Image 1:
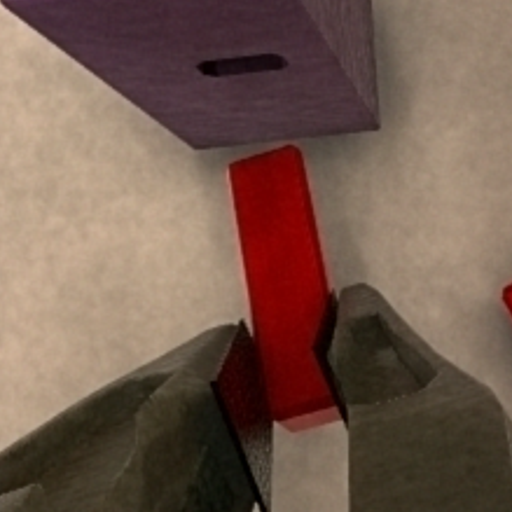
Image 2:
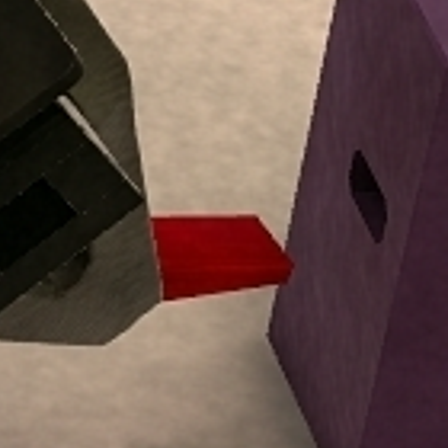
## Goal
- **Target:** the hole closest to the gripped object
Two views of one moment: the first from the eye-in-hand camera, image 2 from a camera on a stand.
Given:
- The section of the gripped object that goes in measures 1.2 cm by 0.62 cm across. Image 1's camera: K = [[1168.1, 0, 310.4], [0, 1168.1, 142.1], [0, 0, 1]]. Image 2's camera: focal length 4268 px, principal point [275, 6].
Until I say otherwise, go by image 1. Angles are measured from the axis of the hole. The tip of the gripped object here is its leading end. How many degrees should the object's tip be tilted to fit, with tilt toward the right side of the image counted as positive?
8°
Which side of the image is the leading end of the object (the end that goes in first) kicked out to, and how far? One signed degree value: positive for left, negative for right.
8°
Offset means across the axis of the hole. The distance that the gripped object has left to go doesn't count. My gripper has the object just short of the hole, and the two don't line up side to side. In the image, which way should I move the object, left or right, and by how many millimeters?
Left, 2.6 mm
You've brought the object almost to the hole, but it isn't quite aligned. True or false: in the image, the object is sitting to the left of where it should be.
False
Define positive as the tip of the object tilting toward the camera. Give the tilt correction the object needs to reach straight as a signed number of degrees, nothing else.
14
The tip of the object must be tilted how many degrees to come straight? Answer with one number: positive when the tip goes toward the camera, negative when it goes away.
+14°
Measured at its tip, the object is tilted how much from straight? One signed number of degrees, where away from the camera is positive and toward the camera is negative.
+14°
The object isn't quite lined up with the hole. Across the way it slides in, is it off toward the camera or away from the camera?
away
